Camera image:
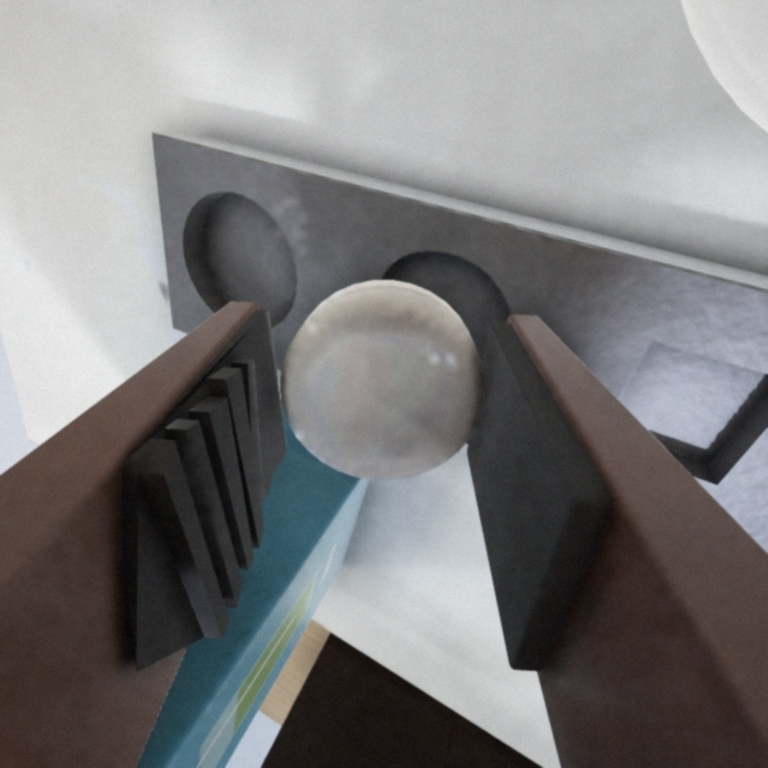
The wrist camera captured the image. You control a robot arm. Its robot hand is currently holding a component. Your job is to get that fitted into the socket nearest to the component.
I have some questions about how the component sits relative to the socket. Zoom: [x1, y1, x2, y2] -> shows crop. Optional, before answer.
[240, 180, 620, 560]
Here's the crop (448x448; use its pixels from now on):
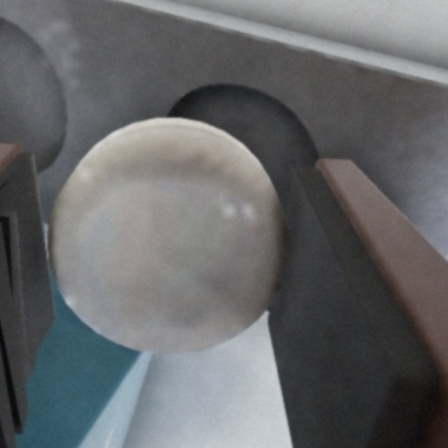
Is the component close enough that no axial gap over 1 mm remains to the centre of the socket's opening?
No
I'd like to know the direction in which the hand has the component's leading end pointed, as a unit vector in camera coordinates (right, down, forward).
[0.03, -0.40, 0.91]
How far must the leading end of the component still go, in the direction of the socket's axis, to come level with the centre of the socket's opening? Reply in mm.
29 mm
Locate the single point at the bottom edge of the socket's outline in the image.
(221, 257)
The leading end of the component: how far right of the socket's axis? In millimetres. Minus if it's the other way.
0
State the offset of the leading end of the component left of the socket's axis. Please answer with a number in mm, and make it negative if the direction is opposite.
0
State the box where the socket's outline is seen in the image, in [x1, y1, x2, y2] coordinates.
[142, 84, 321, 259]
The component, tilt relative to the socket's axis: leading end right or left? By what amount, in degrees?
Left, 20°
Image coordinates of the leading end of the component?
(170, 224)
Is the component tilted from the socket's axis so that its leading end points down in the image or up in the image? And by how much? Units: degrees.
Down, 5°
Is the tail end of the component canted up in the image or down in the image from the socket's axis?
Up
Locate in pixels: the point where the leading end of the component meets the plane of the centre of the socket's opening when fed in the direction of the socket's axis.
(225, 163)
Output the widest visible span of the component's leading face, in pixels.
213 px
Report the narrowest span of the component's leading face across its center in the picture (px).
198 px
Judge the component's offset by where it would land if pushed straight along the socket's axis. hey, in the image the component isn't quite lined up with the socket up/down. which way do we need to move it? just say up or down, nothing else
down
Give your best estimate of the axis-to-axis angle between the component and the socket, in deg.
21°
